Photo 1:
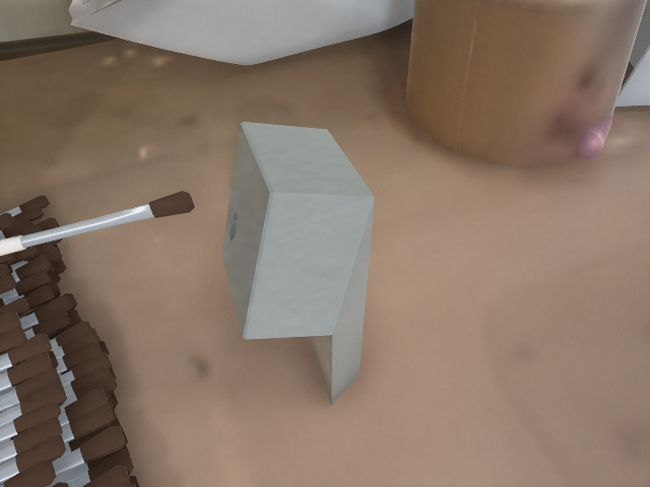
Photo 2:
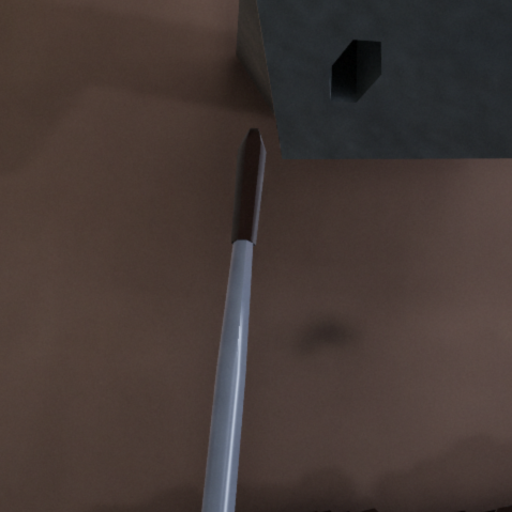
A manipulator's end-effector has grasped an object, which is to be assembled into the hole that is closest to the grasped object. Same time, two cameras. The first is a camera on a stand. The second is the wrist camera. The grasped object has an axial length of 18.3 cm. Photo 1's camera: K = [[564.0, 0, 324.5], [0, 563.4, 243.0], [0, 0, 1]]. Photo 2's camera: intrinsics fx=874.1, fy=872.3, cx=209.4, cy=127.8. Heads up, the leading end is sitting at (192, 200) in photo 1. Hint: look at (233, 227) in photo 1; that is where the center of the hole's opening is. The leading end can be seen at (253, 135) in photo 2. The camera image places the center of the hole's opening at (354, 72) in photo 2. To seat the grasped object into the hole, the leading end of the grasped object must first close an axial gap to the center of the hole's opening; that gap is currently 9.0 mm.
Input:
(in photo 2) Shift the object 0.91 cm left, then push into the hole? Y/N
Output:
No. That move goes the wrong way. Tilt the object's tail end 21° to the near side, pivoting on its leading end. Shift the object 0.91 cm right. Then slide it straight in.
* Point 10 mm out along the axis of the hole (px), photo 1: (191, 226)
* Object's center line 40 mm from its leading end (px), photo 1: (27, 241)
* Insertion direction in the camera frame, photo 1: [0.93, 0.01, 0.36]
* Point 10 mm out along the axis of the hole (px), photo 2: (353, 155)
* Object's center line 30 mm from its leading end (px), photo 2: (220, 487)
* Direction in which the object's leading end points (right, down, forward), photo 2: [0.10, -0.95, 0.28]
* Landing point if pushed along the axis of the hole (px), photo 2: (261, 62)
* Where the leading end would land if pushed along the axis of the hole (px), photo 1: (228, 201)
